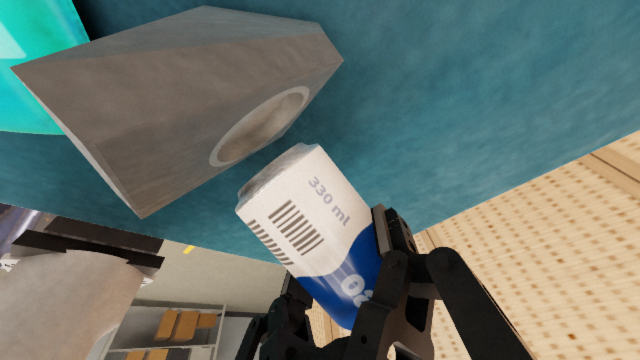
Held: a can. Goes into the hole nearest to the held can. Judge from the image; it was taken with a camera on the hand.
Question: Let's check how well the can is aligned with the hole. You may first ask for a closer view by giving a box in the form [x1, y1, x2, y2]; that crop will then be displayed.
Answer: [70, 40, 370, 340]
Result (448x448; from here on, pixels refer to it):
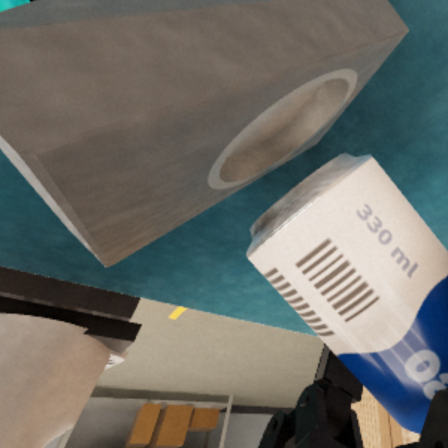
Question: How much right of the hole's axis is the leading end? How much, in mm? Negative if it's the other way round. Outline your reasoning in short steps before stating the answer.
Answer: Leading end at (299, 190), hole at (288, 133)
Gap along the axis ≈ 21.9 mm
Pushed straight in, it lands at (265, 148)
Its miss has a component of 27.8 px left
Scale that way ≈ 2.4 px/mm
Offset = 27.8 / 2.4 = 11.6 mm
Final answer: -11.6
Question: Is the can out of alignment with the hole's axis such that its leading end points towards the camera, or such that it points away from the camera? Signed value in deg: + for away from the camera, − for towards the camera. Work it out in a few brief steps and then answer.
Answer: If it were straight, the can would be seen about 85° from end-on
It's seen about 85° from end-on
Its back end leans 85 - 85 = 0°
Final answer: 0
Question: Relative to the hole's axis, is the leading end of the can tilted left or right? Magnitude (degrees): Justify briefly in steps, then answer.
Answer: Leading end at (299, 190)
50 mm back along its center line: (374, 278)
If it were straight, that would be at (374, 278)
The difference has a component of 0.5 px right
At about 2.29 px/mm, that's 0.5 / 2.29 = 0.2 mm
Its back end leans asin(0.2 / 50) = 0° that way
Final answer: 0°
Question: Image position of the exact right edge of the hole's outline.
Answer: (348, 88)
